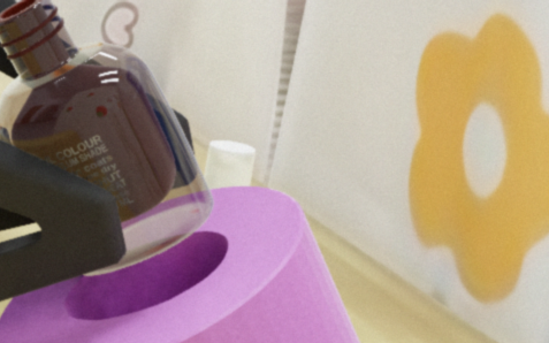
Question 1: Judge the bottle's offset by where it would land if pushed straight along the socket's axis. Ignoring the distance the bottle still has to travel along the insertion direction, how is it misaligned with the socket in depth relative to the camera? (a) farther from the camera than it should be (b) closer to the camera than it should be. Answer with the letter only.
b
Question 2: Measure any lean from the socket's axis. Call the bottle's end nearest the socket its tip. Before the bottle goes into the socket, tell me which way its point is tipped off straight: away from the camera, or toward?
Toward
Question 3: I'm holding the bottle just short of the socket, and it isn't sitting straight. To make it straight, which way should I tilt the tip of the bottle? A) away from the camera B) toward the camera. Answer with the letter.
A
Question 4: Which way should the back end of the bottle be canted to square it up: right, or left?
It should be canted right.
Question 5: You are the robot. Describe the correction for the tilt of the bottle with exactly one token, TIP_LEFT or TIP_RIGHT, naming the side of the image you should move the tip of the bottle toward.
TIP_LEFT
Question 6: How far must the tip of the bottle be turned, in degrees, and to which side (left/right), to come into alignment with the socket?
3 degrees, left
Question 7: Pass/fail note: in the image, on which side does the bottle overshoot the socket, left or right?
Right
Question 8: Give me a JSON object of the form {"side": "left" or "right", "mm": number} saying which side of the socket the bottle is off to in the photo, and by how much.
{"side": "right", "mm": 3.0}
